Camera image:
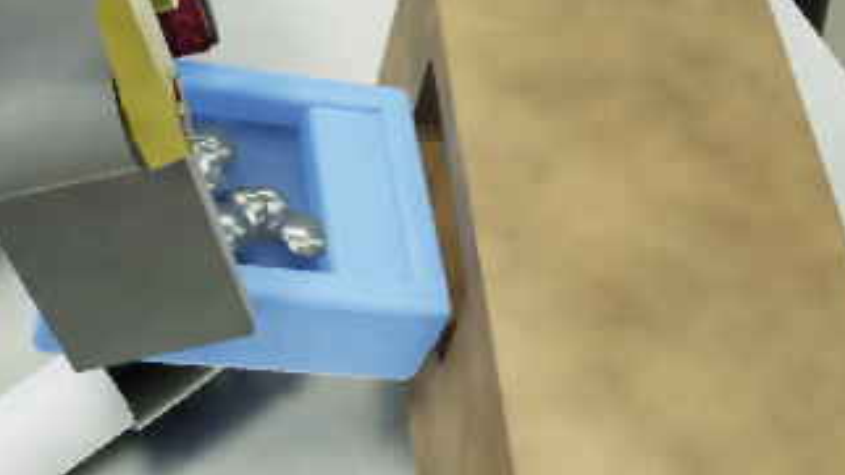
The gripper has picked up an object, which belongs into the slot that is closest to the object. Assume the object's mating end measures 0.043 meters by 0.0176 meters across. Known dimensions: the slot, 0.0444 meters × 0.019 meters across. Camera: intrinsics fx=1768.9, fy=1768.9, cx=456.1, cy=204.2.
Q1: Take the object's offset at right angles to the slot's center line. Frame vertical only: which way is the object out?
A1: Toward the bottom
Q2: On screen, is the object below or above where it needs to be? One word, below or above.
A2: below
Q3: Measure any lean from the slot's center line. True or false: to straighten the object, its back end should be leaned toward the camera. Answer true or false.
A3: false
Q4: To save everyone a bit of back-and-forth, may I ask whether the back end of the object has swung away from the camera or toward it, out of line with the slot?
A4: Toward
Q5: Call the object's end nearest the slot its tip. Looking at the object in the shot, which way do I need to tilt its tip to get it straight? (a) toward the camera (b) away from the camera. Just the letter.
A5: a
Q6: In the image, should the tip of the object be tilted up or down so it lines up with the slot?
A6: up
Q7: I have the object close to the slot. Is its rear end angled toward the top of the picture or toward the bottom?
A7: Top
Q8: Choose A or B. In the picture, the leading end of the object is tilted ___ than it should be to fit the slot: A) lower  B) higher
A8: A
